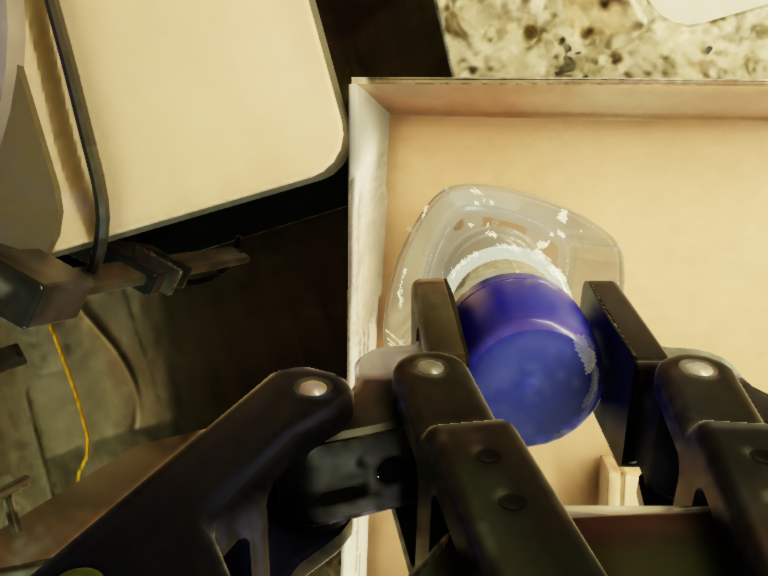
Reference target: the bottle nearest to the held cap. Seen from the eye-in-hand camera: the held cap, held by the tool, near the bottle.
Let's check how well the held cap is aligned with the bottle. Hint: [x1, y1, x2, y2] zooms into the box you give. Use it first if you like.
[380, 260, 580, 460]
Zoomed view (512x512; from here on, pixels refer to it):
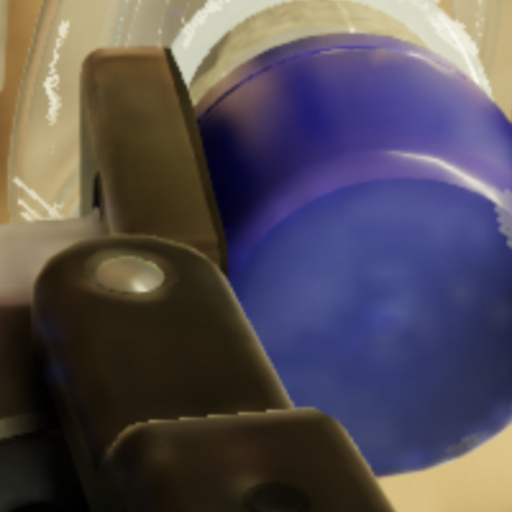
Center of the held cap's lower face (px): [333, 192]
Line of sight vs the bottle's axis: 6 deg
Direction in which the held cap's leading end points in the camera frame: [-0.04, -0.40, 0.91]
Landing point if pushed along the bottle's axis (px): [330, 180]
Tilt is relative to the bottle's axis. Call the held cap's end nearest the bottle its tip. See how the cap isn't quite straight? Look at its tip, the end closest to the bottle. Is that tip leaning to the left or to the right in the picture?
Left
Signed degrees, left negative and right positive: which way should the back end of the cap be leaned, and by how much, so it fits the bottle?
-9°
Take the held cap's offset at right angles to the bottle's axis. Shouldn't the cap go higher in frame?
Yes
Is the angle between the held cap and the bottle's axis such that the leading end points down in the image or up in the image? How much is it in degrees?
20 deg up
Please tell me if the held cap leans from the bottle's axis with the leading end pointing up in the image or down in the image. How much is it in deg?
20 deg up
